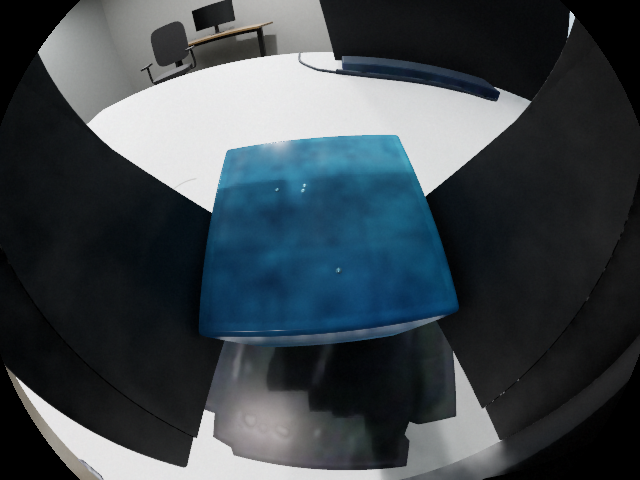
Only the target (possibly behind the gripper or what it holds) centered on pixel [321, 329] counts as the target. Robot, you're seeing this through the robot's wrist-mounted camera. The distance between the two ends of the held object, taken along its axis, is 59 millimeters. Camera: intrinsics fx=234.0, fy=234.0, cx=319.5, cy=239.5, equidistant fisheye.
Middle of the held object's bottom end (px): [324, 281]
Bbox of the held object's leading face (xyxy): [264, 223, 394, 347]
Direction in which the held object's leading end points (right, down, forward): [0.04, 0.46, 0.89]
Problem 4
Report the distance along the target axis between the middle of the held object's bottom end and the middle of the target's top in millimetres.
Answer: Can't tell exactly when looking along the axis: probably 9 to 22 mm. A side view would help.
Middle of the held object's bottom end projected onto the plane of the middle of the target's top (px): [325, 295]
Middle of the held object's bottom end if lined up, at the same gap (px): [319, 320]
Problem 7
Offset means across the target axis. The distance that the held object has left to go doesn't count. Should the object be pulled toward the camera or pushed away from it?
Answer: pulled
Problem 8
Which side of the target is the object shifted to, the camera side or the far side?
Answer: The far side, 18.3 mm.
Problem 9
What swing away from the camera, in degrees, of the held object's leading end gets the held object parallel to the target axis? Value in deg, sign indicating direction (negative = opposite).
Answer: -5
